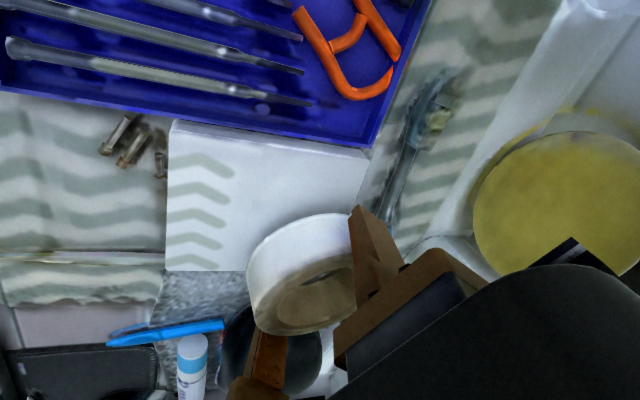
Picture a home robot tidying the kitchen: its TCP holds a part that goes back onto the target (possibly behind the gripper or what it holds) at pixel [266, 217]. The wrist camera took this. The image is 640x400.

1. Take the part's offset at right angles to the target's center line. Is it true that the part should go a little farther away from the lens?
No

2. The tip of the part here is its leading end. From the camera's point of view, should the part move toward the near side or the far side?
Toward the near side.

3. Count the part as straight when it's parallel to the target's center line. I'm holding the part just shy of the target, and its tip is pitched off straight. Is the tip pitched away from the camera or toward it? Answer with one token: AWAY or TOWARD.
TOWARD

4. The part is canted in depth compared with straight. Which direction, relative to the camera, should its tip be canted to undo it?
Away from the camera

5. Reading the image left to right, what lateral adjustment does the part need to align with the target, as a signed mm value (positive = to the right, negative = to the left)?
-12.8 mm

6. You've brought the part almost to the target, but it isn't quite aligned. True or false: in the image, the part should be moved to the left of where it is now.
True

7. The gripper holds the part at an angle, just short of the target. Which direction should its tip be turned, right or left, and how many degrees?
Right, 3.6 degrees
